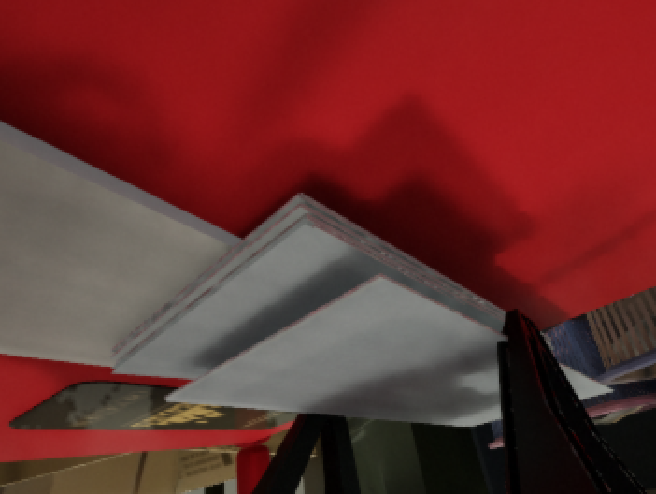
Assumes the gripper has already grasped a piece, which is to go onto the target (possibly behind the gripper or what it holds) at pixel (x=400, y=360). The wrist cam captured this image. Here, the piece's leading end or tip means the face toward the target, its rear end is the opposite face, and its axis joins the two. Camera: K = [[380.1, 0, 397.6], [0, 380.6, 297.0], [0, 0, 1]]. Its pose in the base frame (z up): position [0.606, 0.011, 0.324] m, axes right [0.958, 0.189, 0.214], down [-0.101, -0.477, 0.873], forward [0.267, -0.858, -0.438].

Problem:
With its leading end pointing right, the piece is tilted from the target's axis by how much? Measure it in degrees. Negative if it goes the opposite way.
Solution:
+5

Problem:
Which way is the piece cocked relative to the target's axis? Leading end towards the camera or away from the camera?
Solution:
Away

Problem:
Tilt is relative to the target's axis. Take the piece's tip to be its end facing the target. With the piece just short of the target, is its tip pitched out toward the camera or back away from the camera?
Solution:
Back away from the camera

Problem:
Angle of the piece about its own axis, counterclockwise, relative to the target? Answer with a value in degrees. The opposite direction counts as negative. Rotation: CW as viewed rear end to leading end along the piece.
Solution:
+3

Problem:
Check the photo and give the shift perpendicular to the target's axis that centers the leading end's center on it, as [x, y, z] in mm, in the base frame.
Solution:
[-16.7, -4.0, 0.0]

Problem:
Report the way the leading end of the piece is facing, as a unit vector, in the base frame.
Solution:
[0.09, -0.01, -1.00]

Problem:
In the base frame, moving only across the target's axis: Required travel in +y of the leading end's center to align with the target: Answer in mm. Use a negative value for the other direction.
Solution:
-4

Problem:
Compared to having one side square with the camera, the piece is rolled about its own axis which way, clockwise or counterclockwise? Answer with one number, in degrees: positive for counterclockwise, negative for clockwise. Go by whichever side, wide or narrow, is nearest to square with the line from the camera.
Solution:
+30

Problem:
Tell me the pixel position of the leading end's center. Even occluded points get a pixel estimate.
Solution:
(451, 392)

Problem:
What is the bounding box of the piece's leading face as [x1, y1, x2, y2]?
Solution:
[164, 273, 613, 425]

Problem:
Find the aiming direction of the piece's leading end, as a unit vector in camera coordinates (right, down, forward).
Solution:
[-0.13, -0.88, 0.46]

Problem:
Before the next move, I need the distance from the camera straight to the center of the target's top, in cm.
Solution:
15.9 cm

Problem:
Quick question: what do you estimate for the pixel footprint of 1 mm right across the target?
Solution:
2.4

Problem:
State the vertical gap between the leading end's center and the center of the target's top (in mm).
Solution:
17

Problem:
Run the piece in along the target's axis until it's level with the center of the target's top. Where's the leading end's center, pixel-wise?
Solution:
(440, 351)

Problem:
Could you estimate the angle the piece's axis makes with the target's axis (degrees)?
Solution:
5
